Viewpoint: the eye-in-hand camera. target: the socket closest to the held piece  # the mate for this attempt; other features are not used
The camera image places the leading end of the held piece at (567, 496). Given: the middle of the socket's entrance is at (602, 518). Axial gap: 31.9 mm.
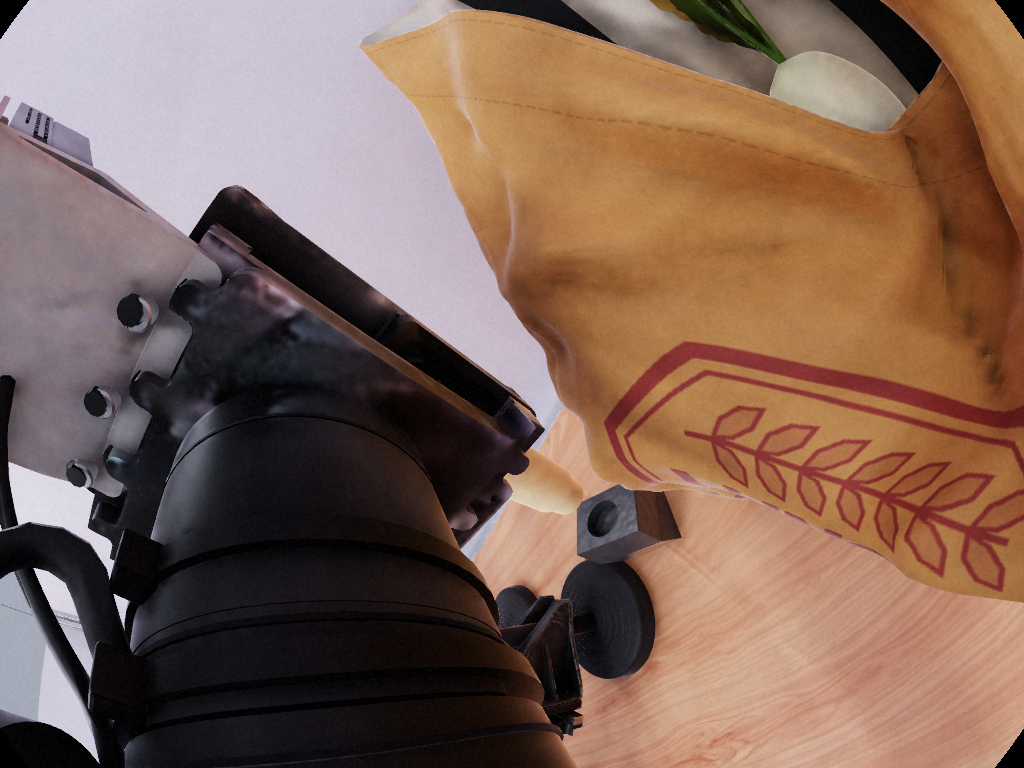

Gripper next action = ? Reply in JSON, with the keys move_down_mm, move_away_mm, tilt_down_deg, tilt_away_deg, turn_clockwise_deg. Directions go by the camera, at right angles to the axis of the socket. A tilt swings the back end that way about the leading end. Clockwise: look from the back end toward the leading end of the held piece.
{"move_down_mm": 2.4, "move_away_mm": -6.5, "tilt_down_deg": -1, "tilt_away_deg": 17, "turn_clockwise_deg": 0}
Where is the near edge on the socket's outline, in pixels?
(614, 524)
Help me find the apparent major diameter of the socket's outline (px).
39 px
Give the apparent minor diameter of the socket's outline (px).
27 px
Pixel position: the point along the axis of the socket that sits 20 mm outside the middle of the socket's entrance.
(583, 508)
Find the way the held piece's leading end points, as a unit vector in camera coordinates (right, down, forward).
[0.61, 0.45, 0.66]
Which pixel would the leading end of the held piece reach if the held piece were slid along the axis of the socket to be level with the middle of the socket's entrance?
(598, 512)
